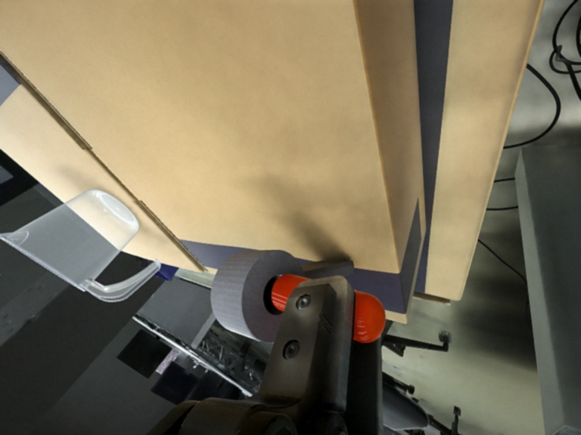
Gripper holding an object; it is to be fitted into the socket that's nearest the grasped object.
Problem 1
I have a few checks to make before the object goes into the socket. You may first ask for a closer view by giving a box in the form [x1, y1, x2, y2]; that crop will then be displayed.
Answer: [230, 200, 410, 380]
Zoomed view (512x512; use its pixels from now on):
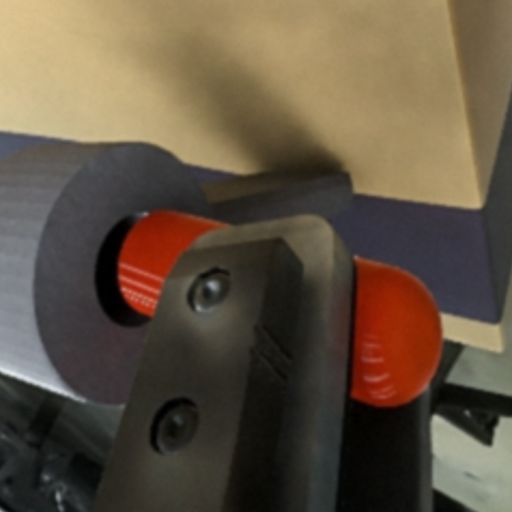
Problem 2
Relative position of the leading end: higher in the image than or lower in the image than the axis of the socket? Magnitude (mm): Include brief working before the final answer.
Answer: Leading end at (156, 260), socket at (137, 269)
Gap along the axis ≈ 2.7 mm
Pushed straight in, it lands at (145, 259)
Its miss has a component of 11.3 px up in the image
Scale that way ≈ 6.29 px/mm
Offset = 11.3 / 6.29 = 1.8 mm
Answer: Higher, 1.8 mm
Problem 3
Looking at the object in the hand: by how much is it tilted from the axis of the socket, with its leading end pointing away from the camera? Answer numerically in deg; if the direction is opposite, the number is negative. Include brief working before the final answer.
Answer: If it were straight, the object would be seen about 45° from end-on
It's seen about 42° from end-on
Its tail end leans 45 - 42 = 3° toward the camera, so its leading end points away from the camera
Answer: 3
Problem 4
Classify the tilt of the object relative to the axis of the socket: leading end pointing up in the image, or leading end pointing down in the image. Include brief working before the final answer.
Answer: Leading end at (156, 260)
30 mm back along its center line: (301, 307)
If it were straight, that would be at (312, 281)
The difference has a component of 27.8 px down in the image
At about 7.82 px/mm, that's 27.8 / 7.82 = 3.6 mm
Its tail end leans asin(3.6 / 30) = 7° that way, so its leading end points up in the image
Answer: Up
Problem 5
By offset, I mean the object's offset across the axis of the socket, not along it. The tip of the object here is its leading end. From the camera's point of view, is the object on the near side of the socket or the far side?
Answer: The far side.
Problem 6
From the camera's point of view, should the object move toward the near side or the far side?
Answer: Toward the near side.
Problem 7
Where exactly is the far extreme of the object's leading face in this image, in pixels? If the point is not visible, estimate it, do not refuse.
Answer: (192, 266)
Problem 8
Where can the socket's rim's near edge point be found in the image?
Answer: (95, 263)
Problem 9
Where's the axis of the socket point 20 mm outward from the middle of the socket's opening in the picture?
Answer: (231, 283)
